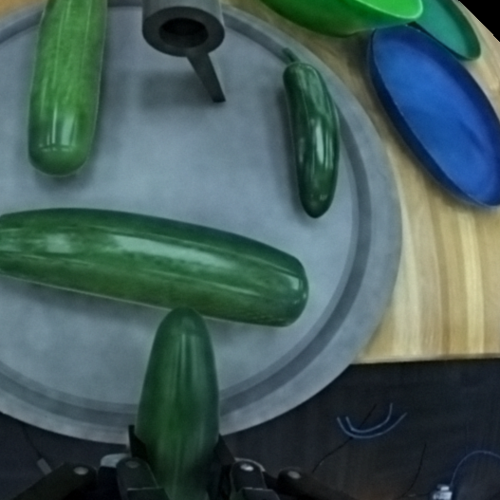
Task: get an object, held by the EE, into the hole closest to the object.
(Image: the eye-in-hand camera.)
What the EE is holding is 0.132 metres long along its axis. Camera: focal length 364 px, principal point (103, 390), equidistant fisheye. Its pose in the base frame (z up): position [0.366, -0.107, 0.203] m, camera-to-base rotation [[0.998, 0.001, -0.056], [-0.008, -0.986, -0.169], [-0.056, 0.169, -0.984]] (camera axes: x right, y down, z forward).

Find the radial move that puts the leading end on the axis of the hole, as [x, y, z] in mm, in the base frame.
[-1.7, 0.1, 10.3]

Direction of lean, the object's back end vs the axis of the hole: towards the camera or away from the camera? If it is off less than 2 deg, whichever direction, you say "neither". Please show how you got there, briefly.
If it were straight, the object would be seen about 86° from end-on
It's seen about 91° from end-on
Its back end leans 91 - 86 = 5° away from the camera, so its leading end points towards the camera
So: Away

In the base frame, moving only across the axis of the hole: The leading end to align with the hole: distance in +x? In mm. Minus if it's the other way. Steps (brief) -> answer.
Move right ≈ 0.0 mm, along [0.99, -0.06, 0.16]
Move away from the camera ≈ -10.4 mm, along [0.16, -0.01, -0.99]
x: 0.0 × 0.99 + -10.4 × 0.16 = -1.7 mm
So: -1.7

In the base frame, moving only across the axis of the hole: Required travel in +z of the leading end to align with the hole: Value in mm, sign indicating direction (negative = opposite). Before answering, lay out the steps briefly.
Move right ≈ 0.0 mm, along [0.99, -0.06, 0.16]
Move away from the camera ≈ -10.4 mm, along [0.16, -0.01, -0.99]
z: 0.0 × 0.16 + -10.4 × -0.99 = 10.3 mm
So: 10.3

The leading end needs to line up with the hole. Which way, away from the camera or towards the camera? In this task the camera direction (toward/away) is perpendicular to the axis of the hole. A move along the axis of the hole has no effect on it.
Towards

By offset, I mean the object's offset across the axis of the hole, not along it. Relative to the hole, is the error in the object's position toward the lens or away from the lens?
Away from the lens

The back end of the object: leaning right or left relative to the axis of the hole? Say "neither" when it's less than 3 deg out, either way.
neither

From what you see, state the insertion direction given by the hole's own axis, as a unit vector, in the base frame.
[0.06, 1.00, 0.00]

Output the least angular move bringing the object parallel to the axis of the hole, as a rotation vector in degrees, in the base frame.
[-5, 0, -2]
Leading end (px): (184, 305)
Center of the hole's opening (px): (183, 33)
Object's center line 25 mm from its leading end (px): (182, 364)
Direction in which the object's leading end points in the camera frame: [0.01, -0.97, -0.25]
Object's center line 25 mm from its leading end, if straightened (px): (180, 365)
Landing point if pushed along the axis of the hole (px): (184, 46)
